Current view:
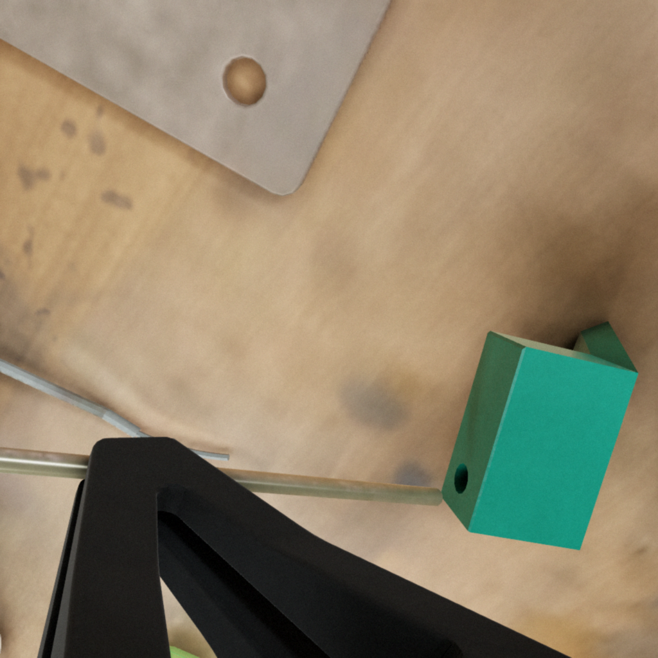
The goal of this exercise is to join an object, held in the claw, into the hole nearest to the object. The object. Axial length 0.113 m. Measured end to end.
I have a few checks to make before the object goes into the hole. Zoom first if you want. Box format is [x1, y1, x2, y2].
[260, 390, 500, 630]
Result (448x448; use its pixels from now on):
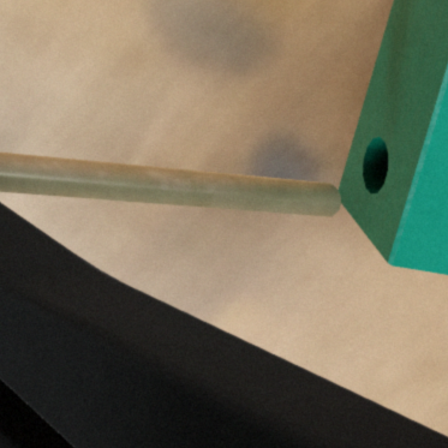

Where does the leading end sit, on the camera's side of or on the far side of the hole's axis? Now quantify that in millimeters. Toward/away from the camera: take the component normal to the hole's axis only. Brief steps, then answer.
Leading end at x=332, y=200, hole at x=375, y=165
Gap along the axis ≈ 6.3 mm
Pushed straight in, it lands at x=379, y=208
Its miss has a component of 9.1 px towards the camera
Scale that way ≈ 3.63 px/mm
Offset = 9.1 / 3.63 = 2.5 mm
Answer: 2.5 mm to the camera's side

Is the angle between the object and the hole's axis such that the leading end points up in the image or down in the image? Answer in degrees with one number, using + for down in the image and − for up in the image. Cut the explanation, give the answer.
-3

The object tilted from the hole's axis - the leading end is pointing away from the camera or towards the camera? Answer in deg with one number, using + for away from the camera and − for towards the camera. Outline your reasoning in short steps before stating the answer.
If it were straight, the object would be seen about 66° from end-on
It's seen about 49° from end-on
Its rear end leans 66 - 49 = 17° towards the camera, so its leading end points away from the camera
Answer: +17

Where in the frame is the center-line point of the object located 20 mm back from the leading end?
x=197, y=188

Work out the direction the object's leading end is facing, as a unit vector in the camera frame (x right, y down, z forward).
[0.85, 0.20, 0.49]

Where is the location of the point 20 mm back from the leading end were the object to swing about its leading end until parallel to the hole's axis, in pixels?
x=177, y=173
